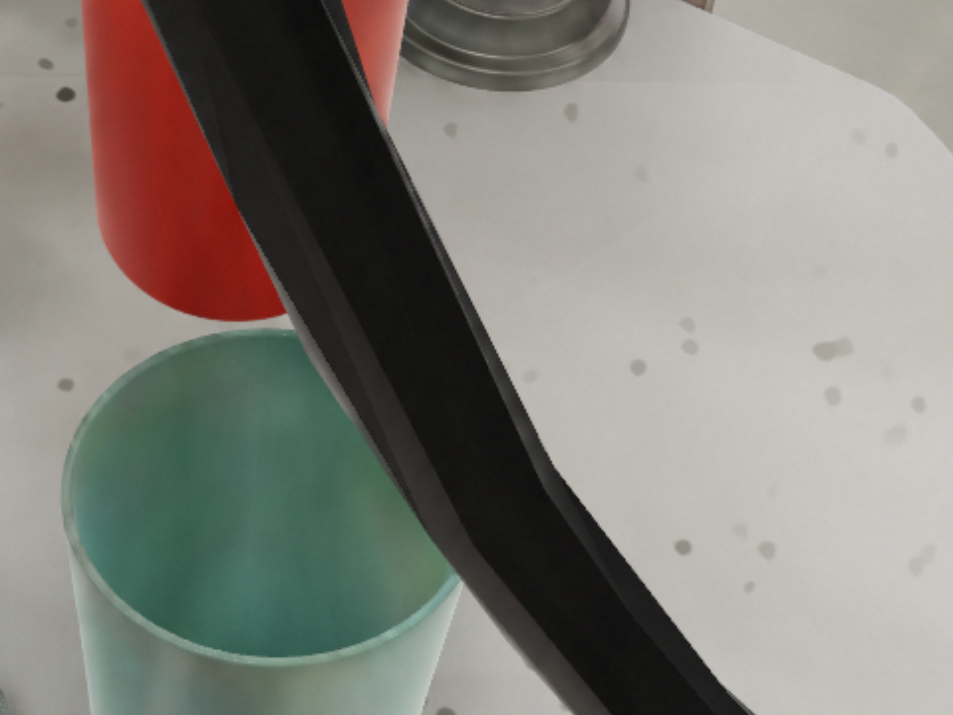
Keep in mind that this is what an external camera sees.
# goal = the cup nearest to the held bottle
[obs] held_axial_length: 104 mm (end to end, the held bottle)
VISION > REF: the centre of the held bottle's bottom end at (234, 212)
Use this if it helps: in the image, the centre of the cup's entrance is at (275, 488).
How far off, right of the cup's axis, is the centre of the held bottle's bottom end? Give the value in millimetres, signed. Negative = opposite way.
-7.0
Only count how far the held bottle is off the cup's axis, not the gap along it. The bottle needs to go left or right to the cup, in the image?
Right
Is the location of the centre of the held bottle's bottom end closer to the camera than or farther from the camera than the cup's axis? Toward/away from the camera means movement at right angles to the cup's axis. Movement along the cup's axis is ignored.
Farther
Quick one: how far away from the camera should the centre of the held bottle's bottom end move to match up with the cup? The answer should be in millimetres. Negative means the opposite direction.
-23.5
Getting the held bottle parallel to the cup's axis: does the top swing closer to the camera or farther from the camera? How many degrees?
8.5° farther
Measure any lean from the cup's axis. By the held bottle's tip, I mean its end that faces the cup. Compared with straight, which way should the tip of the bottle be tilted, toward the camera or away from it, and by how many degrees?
Toward the camera, 8.5°
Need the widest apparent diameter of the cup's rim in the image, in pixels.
401
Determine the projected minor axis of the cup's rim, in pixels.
320
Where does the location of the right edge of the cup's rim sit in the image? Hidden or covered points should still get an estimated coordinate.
(474, 501)
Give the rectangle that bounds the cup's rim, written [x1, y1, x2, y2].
[72, 336, 473, 656]
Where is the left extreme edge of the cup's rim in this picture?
(72, 475)
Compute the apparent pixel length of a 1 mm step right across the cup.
8.8
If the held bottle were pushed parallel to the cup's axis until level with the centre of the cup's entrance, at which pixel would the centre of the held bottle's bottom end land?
(226, 327)
